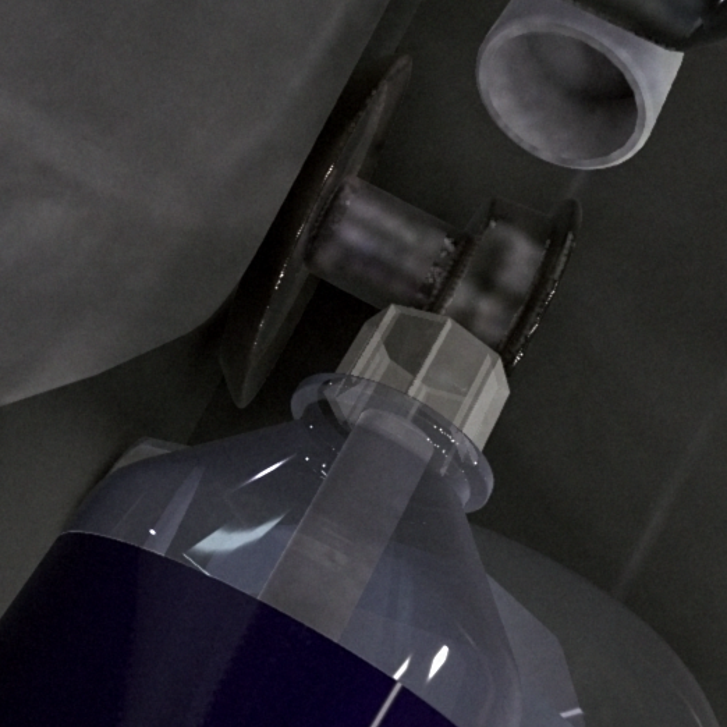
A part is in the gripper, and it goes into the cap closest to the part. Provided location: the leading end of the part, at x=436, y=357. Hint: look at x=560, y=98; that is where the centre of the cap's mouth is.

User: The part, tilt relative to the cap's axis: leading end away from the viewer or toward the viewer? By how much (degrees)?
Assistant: 0°
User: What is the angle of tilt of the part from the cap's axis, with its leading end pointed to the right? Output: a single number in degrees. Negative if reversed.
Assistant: 0
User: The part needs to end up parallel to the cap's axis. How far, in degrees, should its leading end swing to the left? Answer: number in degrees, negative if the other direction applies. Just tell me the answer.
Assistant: 0
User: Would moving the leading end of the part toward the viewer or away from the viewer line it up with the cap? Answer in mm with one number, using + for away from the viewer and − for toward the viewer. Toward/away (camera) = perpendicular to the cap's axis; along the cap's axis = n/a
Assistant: -10.6
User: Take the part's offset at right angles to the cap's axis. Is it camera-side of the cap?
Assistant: No.
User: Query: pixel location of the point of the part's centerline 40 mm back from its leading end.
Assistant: x=261, y=681
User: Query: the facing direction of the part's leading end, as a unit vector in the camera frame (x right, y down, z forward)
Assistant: [0.42, -0.75, 0.51]
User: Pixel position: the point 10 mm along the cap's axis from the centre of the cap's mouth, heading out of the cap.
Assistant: x=529, y=152
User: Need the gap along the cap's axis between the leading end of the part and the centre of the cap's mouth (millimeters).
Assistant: 34.5 mm
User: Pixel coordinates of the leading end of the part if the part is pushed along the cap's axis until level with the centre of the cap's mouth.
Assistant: x=547, y=156
